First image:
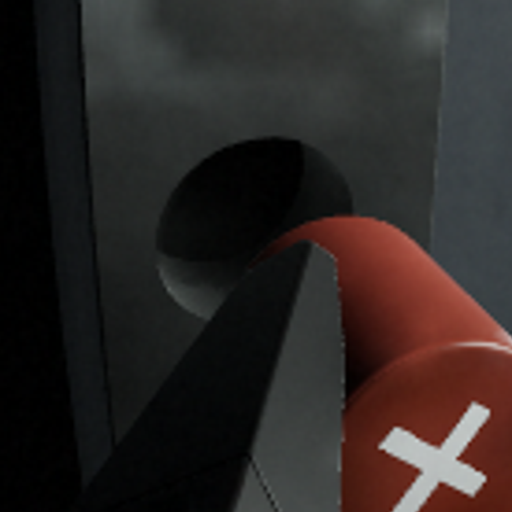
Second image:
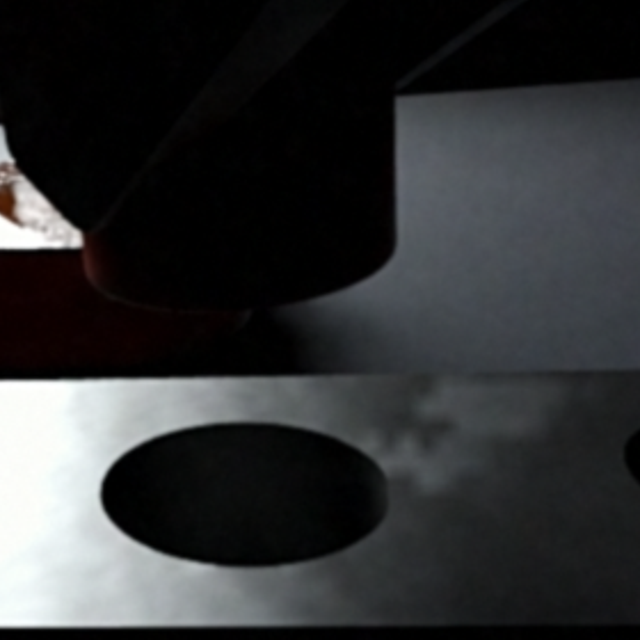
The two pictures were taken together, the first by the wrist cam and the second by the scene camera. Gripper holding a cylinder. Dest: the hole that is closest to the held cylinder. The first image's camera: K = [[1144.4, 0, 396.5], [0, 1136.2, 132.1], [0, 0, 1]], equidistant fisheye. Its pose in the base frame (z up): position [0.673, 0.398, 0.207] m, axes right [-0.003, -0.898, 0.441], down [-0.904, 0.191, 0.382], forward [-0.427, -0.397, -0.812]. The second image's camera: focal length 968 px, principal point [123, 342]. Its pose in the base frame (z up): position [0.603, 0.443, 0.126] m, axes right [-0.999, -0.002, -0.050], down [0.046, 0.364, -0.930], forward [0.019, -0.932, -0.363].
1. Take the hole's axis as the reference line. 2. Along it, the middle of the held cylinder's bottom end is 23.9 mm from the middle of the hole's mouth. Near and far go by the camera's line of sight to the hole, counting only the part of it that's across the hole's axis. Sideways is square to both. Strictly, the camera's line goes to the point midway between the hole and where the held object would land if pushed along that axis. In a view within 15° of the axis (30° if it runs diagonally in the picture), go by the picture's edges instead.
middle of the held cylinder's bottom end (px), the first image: [329, 320]
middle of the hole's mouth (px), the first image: [257, 235]
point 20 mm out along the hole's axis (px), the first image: [312, 307]
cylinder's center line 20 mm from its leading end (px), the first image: [396, 403]
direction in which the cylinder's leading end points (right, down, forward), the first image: [-0.42, -0.32, 0.85]
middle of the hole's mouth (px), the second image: [243, 484]
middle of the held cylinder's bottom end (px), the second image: [238, 260]
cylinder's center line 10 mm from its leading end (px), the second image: [230, 155]
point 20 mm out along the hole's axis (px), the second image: [242, 301]
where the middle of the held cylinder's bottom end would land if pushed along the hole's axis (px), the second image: [240, 481]
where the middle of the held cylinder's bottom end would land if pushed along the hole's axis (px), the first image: [261, 232]

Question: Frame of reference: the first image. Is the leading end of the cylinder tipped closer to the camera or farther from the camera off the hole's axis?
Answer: farther

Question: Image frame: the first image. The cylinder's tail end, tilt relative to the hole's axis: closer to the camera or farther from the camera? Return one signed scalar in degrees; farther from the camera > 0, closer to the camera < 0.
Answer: -4
